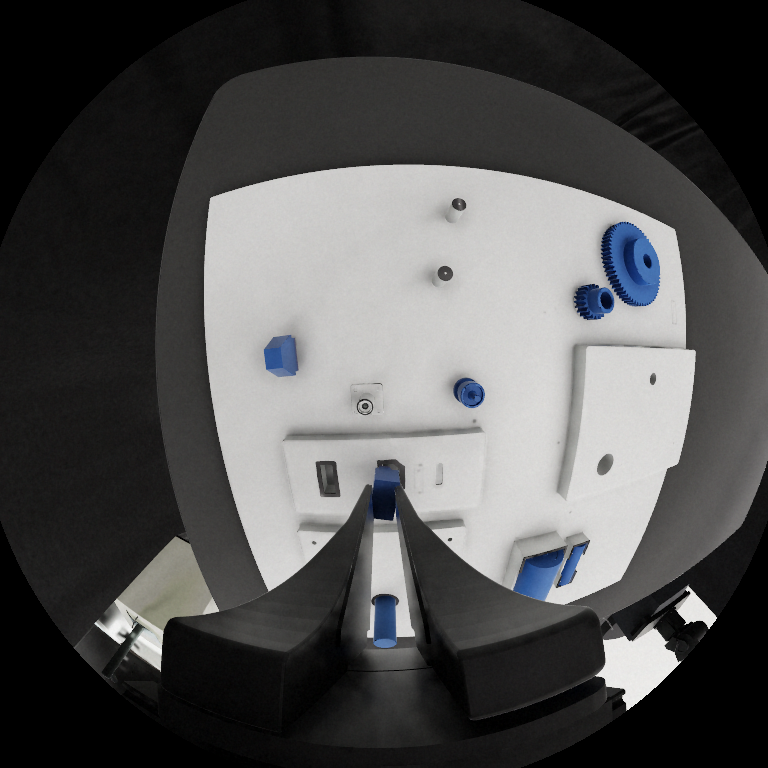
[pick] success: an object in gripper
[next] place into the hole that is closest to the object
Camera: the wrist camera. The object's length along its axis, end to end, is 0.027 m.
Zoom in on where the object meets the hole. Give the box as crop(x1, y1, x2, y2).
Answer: crop(320, 430, 420, 530)
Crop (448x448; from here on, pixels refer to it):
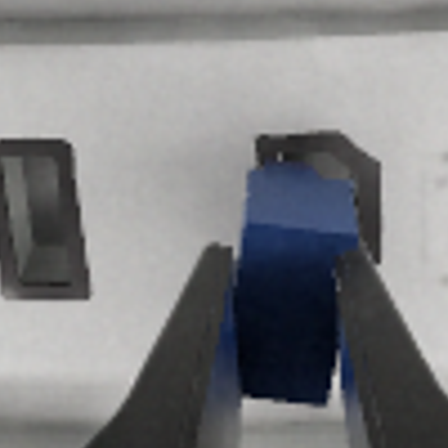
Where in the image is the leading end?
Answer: (286, 223)
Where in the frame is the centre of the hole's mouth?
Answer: (320, 216)
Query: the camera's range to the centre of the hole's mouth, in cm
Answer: 16.3 cm
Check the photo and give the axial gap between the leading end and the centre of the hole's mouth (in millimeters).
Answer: 2.0 mm
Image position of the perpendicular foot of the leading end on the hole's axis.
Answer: (320, 223)
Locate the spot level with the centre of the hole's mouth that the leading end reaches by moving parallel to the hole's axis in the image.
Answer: (286, 215)
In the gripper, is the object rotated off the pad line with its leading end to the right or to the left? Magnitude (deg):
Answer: 0 deg
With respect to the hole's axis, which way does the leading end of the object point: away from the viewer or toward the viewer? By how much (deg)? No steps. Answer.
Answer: away, 7 deg
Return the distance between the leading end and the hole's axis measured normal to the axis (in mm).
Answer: 4.3 mm
